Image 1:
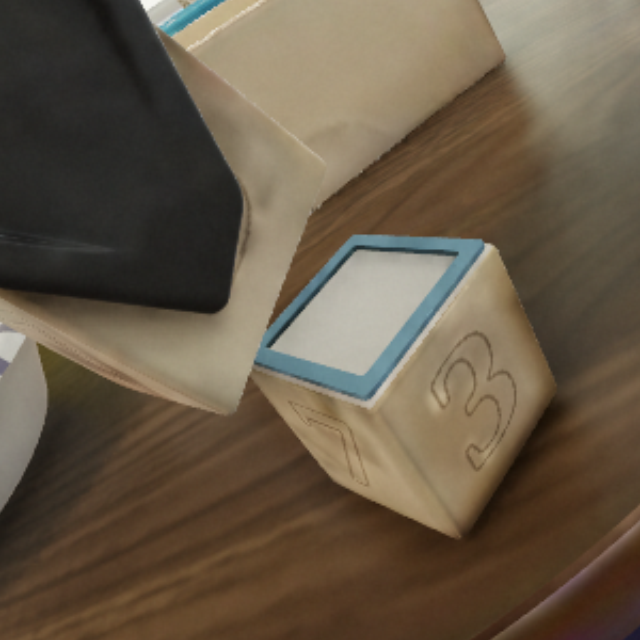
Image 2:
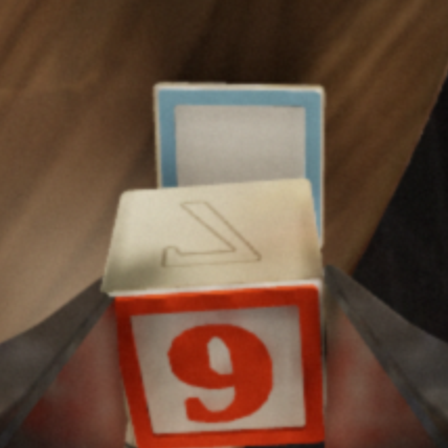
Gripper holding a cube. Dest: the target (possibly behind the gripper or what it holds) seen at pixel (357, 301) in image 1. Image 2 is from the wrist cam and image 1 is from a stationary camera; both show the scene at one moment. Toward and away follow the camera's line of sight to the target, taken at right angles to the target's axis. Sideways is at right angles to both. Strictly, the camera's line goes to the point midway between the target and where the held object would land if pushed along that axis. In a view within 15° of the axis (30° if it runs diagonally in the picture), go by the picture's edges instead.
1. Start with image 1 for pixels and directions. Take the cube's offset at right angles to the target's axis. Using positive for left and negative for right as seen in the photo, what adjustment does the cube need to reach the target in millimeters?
-13.2 mm

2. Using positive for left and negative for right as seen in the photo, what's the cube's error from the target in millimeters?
+13.2 mm

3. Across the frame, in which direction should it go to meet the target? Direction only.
right

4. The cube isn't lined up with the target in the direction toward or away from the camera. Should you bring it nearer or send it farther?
Farther

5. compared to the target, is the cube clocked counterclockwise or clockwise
counterclockwise

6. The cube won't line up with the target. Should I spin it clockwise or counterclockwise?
Spin it 5° clockwise.

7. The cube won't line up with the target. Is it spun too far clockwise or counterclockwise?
It's spun 5° too far counterclockwise.

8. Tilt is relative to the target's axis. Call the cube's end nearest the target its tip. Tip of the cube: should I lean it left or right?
Left.

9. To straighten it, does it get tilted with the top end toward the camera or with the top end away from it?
Top away

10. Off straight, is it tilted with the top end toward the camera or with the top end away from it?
Top toward

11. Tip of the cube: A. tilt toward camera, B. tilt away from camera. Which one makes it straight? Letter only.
A
